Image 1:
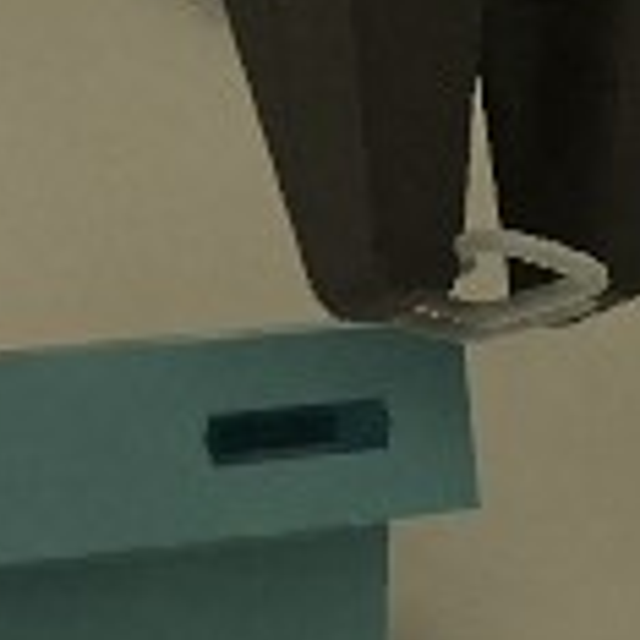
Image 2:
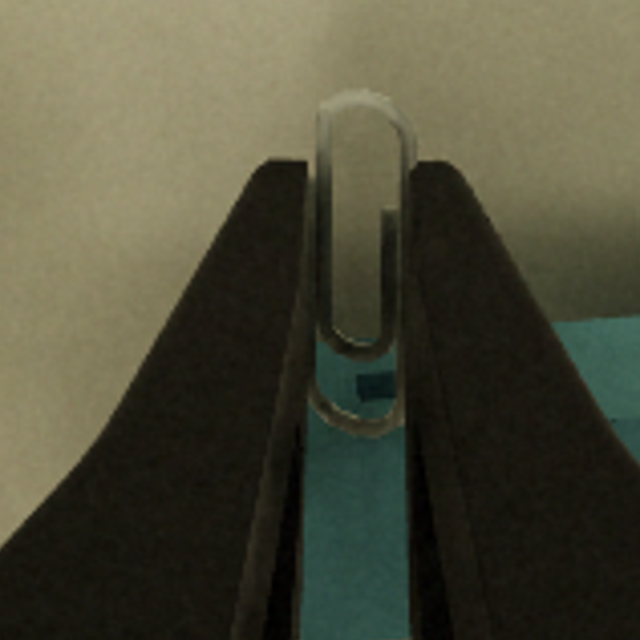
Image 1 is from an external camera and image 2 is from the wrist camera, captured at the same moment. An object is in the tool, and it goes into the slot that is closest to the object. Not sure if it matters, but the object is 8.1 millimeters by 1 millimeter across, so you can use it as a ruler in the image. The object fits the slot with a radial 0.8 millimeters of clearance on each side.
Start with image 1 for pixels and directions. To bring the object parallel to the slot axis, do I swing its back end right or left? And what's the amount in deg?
0°
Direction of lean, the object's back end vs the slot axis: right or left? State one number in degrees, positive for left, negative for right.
0
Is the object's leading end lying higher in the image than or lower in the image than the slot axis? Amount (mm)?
5.9 mm higher
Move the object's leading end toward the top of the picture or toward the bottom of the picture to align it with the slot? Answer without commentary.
down
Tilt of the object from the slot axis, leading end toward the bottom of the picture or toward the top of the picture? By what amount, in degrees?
5° down
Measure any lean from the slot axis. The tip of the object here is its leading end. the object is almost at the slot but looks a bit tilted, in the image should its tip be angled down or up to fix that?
its tip should be angled up.
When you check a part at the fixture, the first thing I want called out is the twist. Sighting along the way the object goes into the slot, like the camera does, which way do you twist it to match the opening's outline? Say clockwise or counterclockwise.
counterclockwise
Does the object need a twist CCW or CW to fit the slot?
It needs a 24° twist CCW.
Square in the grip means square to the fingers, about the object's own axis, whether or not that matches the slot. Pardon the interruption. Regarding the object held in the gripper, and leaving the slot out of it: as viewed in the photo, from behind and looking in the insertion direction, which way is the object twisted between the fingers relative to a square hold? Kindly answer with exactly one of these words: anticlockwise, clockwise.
clockwise
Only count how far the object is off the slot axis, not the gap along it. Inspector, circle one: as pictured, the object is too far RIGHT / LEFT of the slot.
Right
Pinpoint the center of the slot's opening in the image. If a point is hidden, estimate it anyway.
[298, 432]
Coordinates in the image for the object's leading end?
[397, 316]
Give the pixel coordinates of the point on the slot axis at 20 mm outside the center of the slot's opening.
[405, 443]
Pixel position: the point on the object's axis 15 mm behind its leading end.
[479, 288]
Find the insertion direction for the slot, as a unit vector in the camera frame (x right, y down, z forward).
[-0.42, -0.06, 0.91]
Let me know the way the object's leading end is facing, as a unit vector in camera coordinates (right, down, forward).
[-0.41, 0.03, 0.91]
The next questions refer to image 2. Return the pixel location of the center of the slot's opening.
[419, 382]
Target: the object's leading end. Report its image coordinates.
[355, 432]
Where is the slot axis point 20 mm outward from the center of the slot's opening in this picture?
[422, 148]
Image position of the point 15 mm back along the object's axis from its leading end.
[356, 264]
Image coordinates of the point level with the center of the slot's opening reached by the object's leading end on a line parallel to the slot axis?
[355, 446]
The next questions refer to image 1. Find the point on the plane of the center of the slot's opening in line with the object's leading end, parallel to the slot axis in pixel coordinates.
[390, 316]
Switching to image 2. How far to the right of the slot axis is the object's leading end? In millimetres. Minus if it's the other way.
-4.6
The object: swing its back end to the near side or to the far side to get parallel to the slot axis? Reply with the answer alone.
far side
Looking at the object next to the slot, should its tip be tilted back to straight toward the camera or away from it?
Its tip should be tilted back toward the camera.
